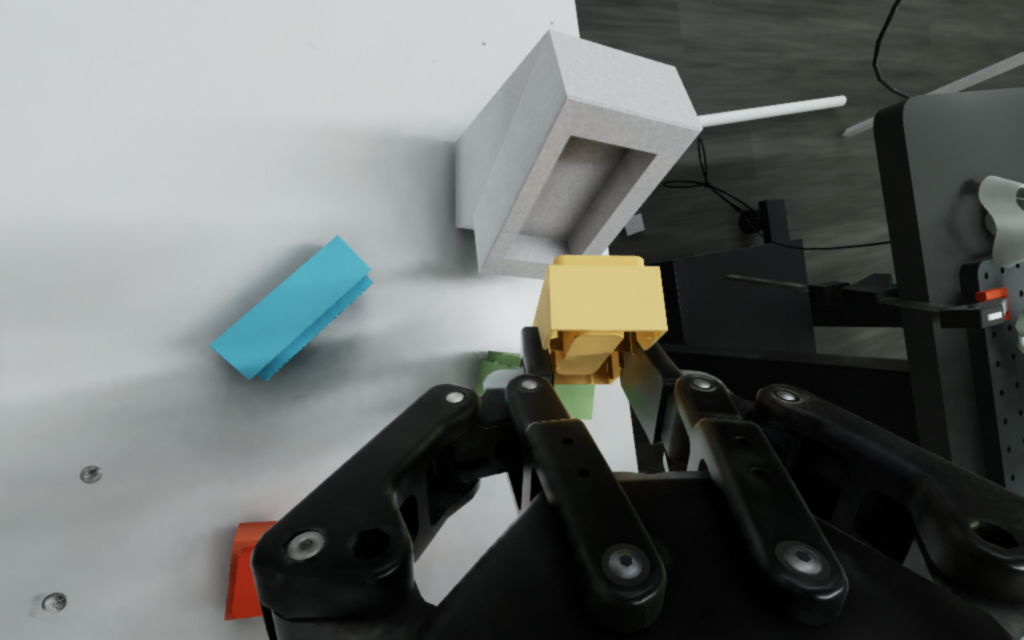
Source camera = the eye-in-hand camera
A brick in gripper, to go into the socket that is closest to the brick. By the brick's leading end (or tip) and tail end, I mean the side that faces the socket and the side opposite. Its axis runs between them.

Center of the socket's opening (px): (572, 212)
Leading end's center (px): (582, 295)
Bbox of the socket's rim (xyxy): [503, 135, 657, 266]

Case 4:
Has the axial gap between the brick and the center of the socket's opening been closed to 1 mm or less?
No
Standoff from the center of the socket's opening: 34.6 mm
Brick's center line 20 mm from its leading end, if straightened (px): (593, 347)
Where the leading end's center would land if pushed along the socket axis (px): (564, 218)

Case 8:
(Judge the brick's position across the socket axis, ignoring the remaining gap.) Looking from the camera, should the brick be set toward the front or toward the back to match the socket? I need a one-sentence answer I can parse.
It should be set toward the front.

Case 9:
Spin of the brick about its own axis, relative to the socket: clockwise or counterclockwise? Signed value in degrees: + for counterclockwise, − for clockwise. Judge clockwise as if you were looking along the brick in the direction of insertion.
17.5

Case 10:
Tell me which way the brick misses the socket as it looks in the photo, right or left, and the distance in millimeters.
Left, 3.0 millimeters

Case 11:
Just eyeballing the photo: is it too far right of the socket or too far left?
It's too far left.

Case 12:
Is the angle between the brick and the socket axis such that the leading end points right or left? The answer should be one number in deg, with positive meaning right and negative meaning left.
8.2

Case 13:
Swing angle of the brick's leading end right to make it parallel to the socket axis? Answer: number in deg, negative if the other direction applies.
-8.2

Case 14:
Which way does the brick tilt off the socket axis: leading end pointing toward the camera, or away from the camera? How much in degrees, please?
Toward, 6.5 degrees

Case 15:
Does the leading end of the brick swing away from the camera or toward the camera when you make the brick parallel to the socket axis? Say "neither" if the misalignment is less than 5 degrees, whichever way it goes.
Away

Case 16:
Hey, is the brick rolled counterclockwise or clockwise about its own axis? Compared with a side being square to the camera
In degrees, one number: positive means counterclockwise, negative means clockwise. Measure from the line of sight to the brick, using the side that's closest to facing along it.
-11.9
